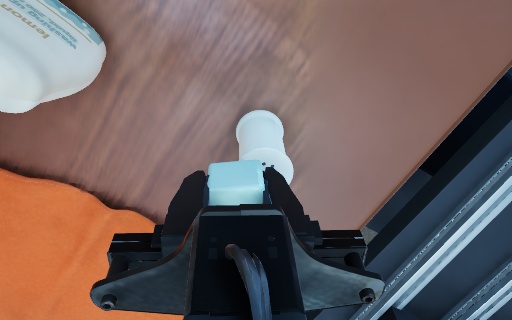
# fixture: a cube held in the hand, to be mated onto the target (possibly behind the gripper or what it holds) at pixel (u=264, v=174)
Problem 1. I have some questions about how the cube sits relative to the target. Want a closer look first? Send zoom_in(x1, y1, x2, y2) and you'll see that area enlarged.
zoom_in(150, 70, 320, 240)
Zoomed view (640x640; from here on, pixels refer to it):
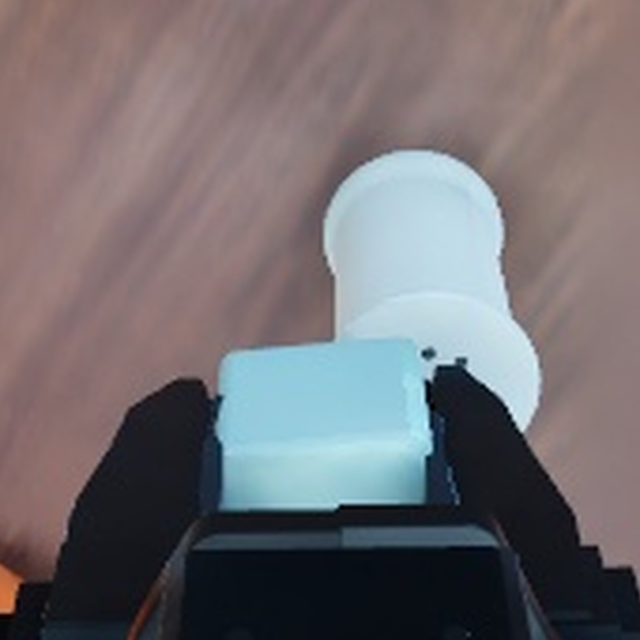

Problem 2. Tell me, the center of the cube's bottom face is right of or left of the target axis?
Left

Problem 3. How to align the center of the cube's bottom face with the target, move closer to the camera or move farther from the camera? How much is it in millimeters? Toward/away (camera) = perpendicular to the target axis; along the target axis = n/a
Farther, 0.7 mm

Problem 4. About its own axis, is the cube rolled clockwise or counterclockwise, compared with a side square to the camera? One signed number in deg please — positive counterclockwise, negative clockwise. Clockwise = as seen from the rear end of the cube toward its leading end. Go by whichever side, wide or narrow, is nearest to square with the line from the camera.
4

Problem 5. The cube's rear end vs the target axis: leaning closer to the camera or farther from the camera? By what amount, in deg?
Closer, 1°

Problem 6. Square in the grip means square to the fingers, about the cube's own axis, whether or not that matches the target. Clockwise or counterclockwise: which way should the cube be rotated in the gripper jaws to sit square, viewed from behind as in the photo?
Clockwise

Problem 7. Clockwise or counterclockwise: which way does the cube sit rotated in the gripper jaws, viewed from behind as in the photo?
Counterclockwise
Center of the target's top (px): [430, 392]
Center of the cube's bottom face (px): [326, 421]
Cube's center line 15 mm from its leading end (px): [329, 487]
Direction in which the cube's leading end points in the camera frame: [-0.06, -0.49, 0.87]
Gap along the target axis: 6.7 mm
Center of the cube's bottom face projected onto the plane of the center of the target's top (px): [326, 393]
